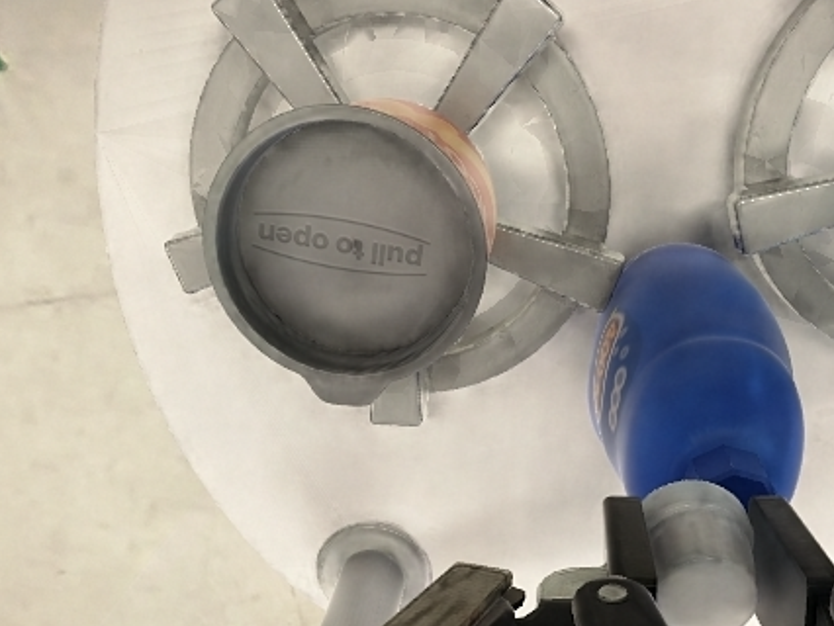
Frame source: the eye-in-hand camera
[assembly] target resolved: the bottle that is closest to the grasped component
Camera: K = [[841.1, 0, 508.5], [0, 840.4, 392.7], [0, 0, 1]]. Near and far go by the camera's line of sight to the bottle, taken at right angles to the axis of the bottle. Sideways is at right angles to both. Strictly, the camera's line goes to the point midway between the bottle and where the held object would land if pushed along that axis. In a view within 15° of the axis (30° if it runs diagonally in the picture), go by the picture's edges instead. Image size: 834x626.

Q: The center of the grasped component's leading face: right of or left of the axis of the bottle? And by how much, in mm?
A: Left, 10 mm

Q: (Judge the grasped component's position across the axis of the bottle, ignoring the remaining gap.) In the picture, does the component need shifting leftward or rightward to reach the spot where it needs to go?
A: It needs shifting rightward.

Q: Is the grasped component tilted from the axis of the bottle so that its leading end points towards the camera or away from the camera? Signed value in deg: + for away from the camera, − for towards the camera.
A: 0

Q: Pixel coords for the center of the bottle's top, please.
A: [734, 509]

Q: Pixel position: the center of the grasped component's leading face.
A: [688, 531]

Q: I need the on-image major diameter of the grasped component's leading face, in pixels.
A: 121 px

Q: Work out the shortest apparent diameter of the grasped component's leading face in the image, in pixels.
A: 101 px

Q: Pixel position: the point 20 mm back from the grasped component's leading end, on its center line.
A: [704, 589]

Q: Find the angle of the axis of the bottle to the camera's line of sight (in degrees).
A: 32°

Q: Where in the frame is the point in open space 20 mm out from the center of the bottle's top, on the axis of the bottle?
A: [755, 563]

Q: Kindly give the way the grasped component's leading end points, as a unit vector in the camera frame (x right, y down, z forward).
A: [0.05, -0.38, 0.92]

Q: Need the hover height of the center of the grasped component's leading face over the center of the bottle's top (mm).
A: 5 mm

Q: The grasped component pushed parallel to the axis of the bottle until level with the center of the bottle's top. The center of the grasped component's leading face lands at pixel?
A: [684, 518]
